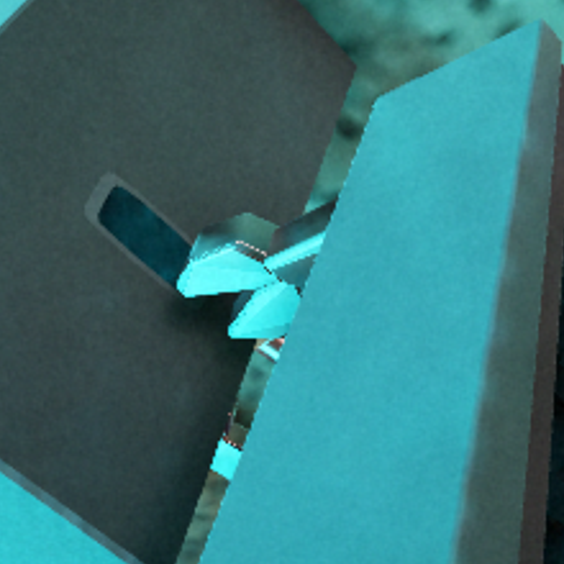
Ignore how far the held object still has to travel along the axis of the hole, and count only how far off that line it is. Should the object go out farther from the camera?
Yes

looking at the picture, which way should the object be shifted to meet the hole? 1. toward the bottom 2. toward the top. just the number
2

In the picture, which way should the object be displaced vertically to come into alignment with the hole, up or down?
Up

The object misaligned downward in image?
Yes
